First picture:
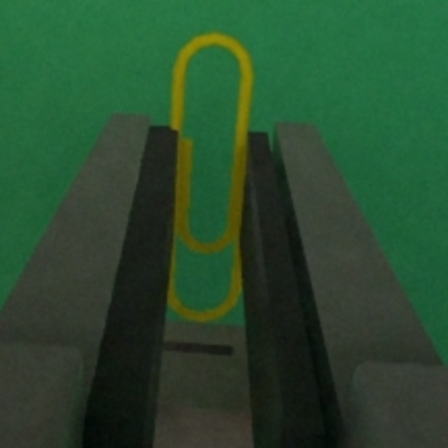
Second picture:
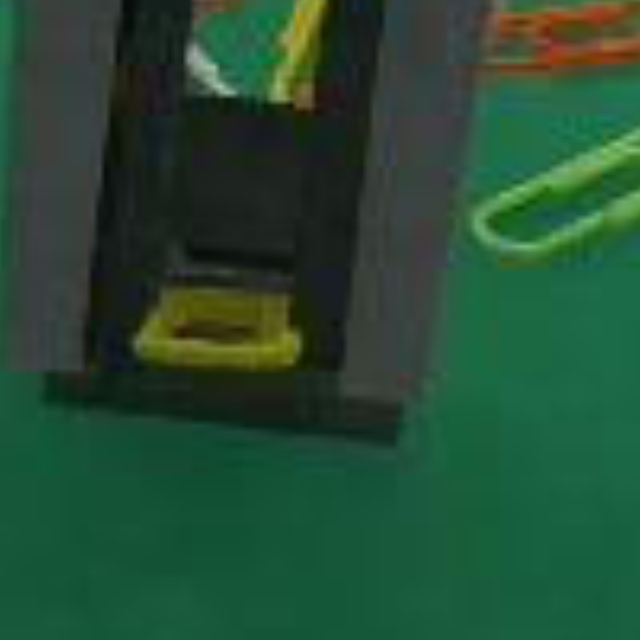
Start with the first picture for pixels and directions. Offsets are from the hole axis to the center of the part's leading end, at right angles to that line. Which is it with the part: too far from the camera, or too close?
Too far from the camera, 2.0 mm.

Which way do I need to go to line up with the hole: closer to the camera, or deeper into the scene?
Closer to the camera.

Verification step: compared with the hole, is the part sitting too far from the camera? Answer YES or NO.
YES
